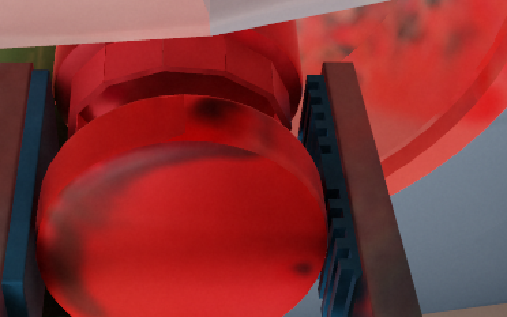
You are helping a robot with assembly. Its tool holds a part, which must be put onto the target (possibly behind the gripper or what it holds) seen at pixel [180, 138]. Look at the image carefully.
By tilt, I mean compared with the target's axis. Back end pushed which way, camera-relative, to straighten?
Away from the camera.
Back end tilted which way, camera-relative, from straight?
Toward the camera.
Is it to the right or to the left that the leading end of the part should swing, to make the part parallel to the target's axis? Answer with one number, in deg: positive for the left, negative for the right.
-1
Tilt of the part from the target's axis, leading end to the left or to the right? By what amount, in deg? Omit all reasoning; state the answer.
Left, 1 degree
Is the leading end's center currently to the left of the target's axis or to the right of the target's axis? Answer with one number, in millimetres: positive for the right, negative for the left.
+1
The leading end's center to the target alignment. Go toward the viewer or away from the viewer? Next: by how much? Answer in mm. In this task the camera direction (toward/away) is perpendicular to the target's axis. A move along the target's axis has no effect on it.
Away, 4 mm
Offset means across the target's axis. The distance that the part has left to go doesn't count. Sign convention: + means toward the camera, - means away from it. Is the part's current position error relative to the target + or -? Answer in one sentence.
The error is +.
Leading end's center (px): [183, 205]
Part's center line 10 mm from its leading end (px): [184, 246]
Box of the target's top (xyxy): [67, 66, 289, 197]
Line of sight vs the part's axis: 42 degrees
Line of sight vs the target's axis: 54 degrees
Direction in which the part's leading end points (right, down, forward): [-0.12, -0.58, 0.81]
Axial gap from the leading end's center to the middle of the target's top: 17 mm
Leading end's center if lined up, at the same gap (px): [180, 216]
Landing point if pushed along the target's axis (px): [183, 126]
